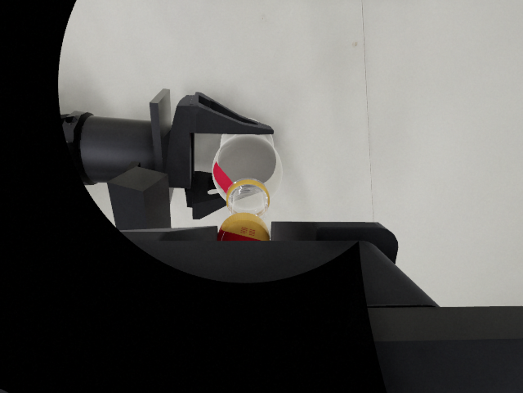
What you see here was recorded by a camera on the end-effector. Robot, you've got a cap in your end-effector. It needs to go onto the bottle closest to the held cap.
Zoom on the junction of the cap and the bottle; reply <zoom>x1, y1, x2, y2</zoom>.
<zoom>180, 180, 280, 280</zoom>
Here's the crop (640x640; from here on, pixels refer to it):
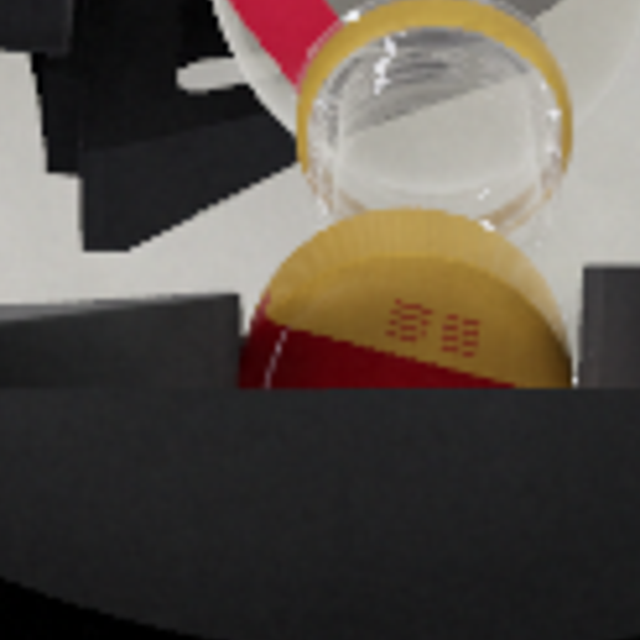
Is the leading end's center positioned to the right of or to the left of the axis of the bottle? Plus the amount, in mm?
Left, 2.7 mm
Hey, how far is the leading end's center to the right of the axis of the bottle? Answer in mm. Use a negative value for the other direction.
-2.7
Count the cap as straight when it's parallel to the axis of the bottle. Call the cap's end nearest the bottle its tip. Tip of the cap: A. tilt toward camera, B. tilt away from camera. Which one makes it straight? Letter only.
A
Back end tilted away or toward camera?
toward
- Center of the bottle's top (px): (436, 199)
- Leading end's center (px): (407, 362)
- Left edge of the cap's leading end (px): (245, 362)
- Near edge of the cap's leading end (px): (409, 206)
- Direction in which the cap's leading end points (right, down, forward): [-0.06, -0.24, 0.97]
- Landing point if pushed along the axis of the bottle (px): (411, 214)
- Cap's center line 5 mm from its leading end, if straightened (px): (407, 398)
